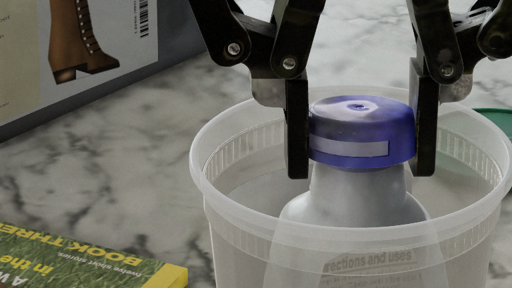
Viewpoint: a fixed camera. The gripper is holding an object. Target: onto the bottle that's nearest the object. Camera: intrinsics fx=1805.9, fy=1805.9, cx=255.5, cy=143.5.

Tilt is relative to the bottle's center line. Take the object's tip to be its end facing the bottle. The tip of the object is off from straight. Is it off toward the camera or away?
toward
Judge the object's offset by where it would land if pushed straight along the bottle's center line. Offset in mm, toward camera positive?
5 mm
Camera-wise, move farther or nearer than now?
Farther
